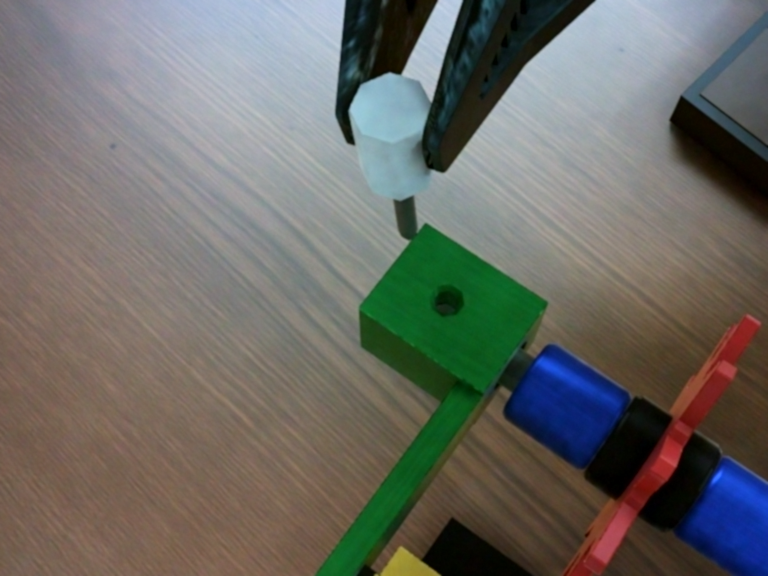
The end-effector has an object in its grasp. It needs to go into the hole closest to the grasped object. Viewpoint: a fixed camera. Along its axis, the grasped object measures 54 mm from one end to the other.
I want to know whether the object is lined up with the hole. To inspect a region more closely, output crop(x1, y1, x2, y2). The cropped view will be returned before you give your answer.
crop(300, 160, 480, 340)
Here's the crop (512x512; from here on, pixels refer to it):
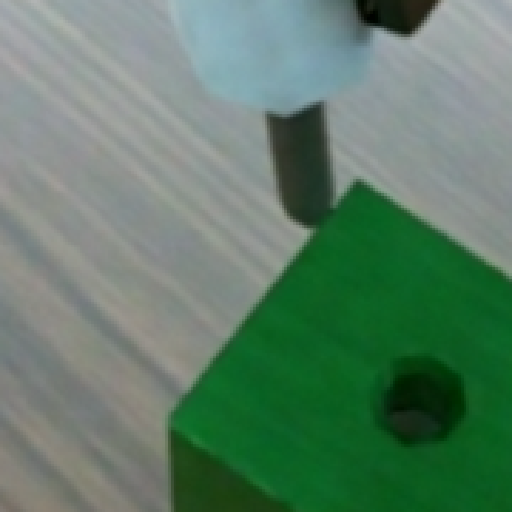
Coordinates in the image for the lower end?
(310, 220)
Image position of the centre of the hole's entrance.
(417, 399)
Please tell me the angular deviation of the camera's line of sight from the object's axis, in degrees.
26°
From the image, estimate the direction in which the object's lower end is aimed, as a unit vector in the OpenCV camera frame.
[0.08, 0.39, 0.92]
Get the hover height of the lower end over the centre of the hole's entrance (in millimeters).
19.8 mm
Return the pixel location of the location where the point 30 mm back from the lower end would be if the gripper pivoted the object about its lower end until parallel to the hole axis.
(320, 39)
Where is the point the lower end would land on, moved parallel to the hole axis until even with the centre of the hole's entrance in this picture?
(305, 318)
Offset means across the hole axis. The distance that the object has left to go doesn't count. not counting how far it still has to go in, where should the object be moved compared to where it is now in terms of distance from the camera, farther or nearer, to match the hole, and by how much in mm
nearer, 6.3 mm
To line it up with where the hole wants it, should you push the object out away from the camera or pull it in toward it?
Pull in
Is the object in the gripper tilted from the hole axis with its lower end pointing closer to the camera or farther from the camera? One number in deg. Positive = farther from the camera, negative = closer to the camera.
0
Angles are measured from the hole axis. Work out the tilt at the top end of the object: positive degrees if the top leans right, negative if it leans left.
-5°
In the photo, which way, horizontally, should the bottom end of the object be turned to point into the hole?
Left
